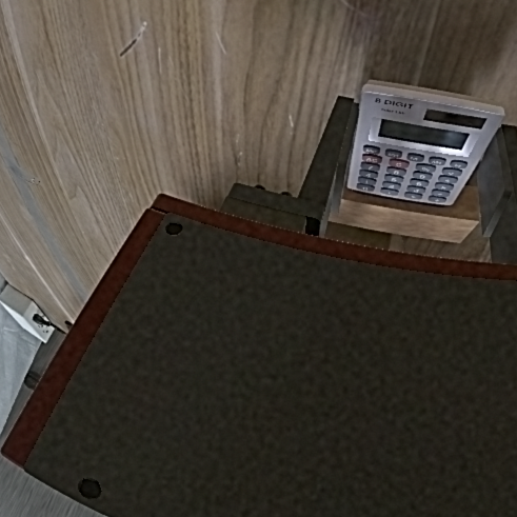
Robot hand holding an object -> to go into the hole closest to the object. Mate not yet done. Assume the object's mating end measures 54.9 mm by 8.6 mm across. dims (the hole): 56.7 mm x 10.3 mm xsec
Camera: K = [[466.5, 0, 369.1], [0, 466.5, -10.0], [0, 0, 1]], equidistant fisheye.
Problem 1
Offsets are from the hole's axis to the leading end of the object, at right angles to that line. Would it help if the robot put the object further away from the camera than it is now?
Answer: Yes

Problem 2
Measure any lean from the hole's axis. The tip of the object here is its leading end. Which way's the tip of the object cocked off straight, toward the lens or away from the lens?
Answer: Toward

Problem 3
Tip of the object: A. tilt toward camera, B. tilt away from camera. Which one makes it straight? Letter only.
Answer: B

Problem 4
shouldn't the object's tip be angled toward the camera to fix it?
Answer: no
